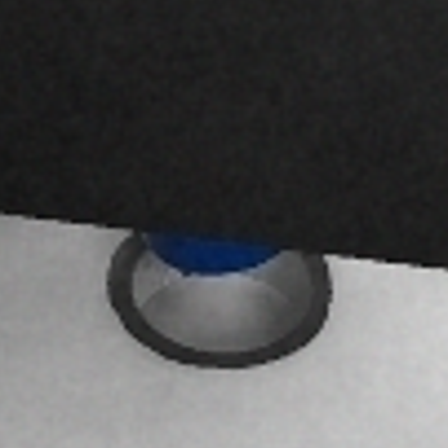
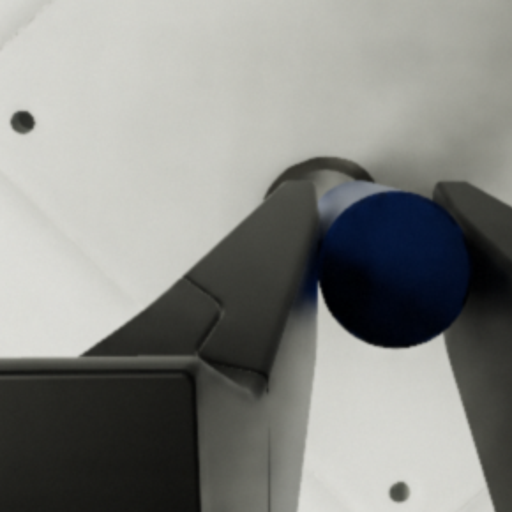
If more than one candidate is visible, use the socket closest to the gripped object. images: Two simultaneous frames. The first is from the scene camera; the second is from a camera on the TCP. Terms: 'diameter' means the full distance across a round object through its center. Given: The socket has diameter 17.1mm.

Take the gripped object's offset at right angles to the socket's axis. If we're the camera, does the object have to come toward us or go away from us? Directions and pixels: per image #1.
toward us

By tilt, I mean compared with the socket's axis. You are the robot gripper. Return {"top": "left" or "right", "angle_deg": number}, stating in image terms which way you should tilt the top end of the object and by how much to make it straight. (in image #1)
{"top": "right", "angle_deg": 13}
